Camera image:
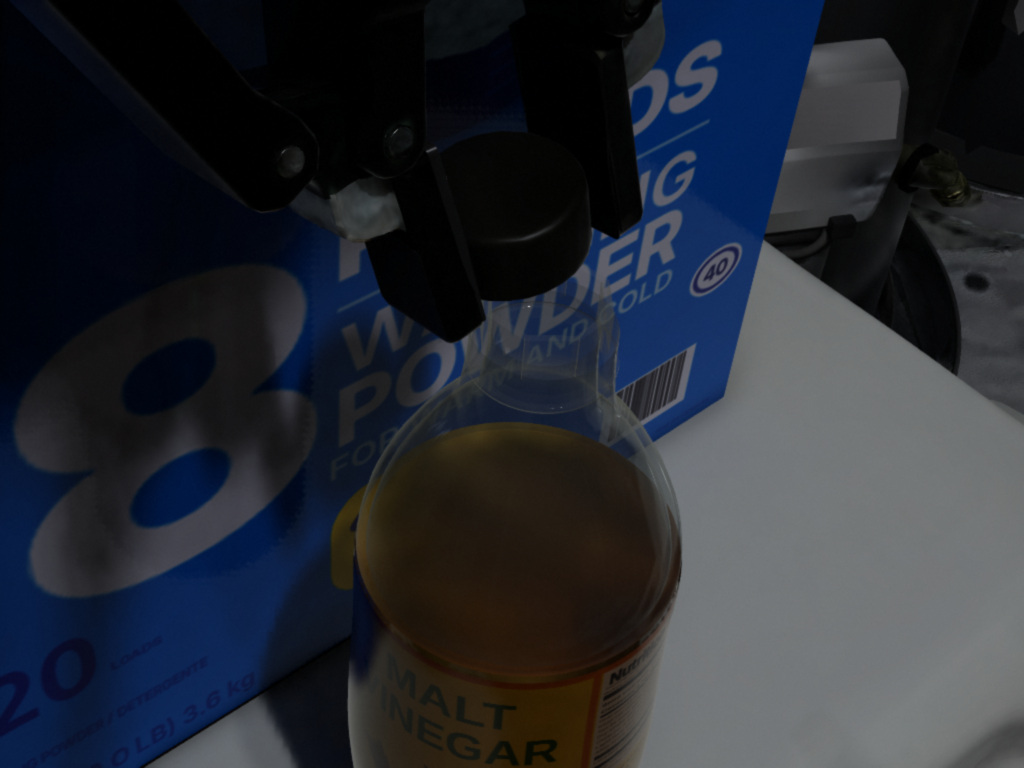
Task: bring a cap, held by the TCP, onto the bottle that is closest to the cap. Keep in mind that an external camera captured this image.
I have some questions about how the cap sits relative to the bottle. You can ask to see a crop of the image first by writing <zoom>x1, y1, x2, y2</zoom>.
<zoom>300, 0, 730, 430</zoom>
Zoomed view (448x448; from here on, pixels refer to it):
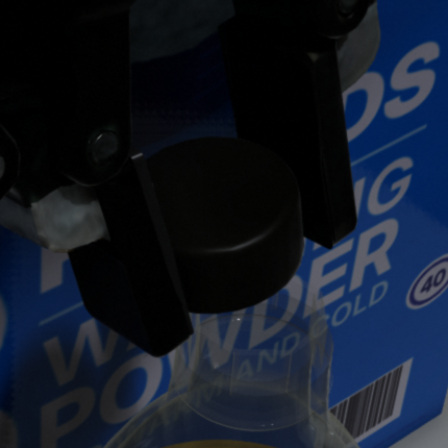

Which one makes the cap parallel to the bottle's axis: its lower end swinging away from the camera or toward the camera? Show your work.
If it were straight, the cap would be seen about 51° from end-on
It's seen about 46° from end-on
Its tail end leans 51 - 46 = 5° toward the camera, so its lower end points away from the camera
=> toward

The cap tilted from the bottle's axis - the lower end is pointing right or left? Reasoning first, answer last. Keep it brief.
Lower end at (214, 250)
10 mm back along its center line: (210, 206)
If it were straight, that would be at (219, 202)
The difference has a component of 8.5 px left
At about 6.14 px/mm, that's 8.5 / 6.14 = 1.4 mm
Its tail end leans asin(1.4 / 10) = 8° that way, so its lower end points right
=> right

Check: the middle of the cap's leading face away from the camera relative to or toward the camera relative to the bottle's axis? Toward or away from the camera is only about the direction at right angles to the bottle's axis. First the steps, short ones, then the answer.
Lower end at (214, 250), bottle at (257, 308)
Gap along the axis ≈ 9.3 mm
Pushed straight on, it lands at (210, 292)
Its miss has a component of 11.4 px away from the camera
Scale that way ≈ 3.83 px/mm
Offset = 11.4 / 3.83 = 3.0 mm
=> away

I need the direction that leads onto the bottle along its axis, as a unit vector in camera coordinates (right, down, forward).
[-0.07, 0.71, 0.70]

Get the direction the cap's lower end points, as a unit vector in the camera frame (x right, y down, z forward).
[0.07, 0.65, 0.76]
